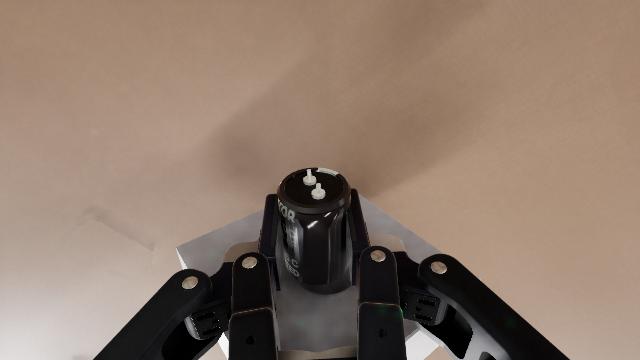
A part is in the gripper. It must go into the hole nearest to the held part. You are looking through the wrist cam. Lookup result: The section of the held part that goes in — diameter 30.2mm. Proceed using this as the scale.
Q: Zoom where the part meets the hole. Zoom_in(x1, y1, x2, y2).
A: zoom_in(210, 140, 410, 340)
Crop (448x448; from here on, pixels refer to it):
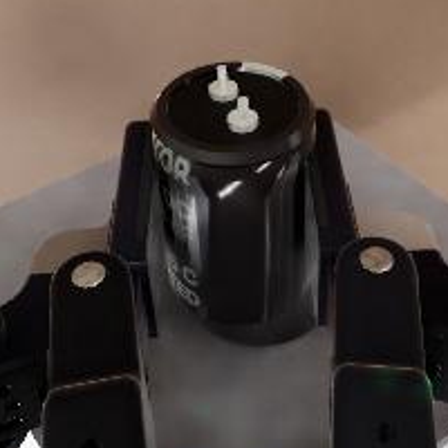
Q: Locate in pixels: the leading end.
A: (240, 269)
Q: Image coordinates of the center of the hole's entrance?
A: (259, 285)
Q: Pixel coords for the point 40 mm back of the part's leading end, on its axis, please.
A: (234, 121)
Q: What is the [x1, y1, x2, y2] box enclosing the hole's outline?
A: [186, 233, 332, 346]
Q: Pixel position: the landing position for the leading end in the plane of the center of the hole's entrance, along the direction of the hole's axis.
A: (240, 278)
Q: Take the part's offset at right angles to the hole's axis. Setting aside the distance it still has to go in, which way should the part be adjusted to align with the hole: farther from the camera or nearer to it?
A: Nearer
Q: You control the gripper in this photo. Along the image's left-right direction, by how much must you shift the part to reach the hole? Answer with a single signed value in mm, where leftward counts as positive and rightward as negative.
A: -4.0 mm
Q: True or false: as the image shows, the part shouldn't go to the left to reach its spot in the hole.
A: True
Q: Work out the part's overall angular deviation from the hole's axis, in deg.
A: 1°
